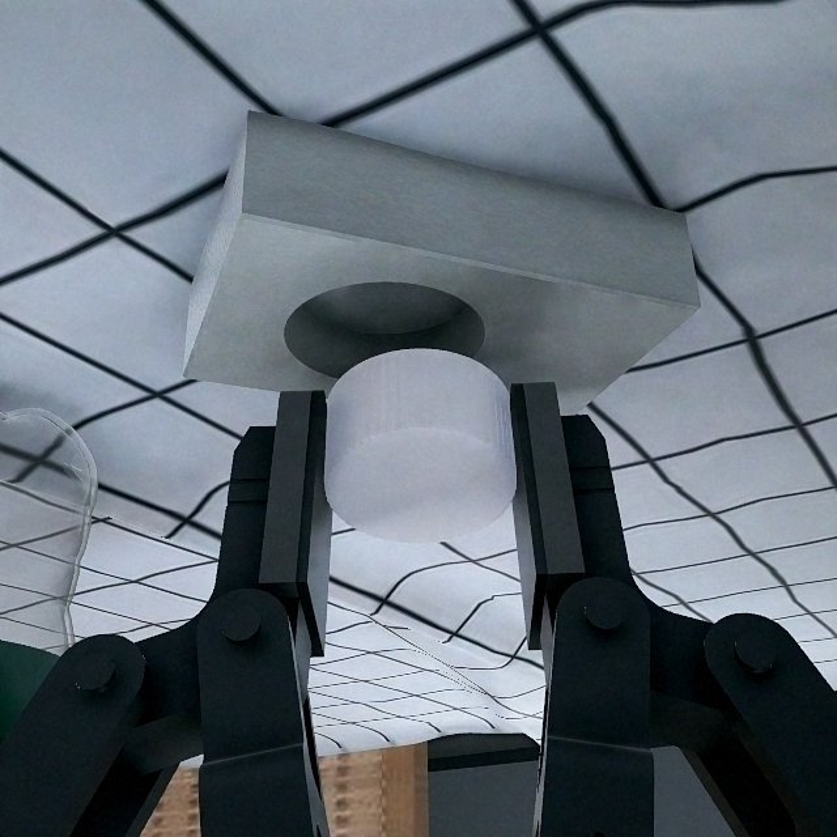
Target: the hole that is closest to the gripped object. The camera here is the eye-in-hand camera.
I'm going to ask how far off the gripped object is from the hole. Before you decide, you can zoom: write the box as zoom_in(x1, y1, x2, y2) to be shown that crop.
zoom_in(180, 180, 640, 640)
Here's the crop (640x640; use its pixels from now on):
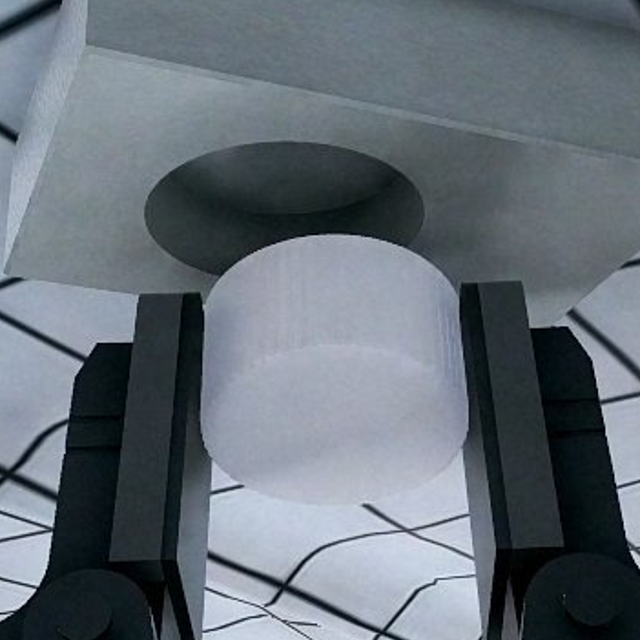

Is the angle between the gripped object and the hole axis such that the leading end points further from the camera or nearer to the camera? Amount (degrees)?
15 degrees further

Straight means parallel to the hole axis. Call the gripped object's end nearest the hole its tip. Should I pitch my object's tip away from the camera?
No.

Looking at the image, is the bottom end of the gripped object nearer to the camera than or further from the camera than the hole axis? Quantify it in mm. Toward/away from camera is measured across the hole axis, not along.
12.7 mm further

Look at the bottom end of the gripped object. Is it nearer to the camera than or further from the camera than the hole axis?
further

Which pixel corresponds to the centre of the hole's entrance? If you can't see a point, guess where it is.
(284, 219)

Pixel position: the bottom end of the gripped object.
(332, 323)

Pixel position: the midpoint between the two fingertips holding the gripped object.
(333, 376)

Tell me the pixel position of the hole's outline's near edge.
(281, 141)

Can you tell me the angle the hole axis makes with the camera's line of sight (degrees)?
60

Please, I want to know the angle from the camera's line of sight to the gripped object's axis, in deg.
49

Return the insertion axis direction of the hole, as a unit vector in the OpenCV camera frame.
[-0.02, -0.90, 0.44]

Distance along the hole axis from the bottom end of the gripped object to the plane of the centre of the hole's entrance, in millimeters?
7.3 mm

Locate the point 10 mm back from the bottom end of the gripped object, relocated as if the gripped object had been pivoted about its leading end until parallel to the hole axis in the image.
(334, 399)

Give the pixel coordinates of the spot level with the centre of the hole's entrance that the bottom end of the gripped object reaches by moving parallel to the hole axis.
(330, 270)

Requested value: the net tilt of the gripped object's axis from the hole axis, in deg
15
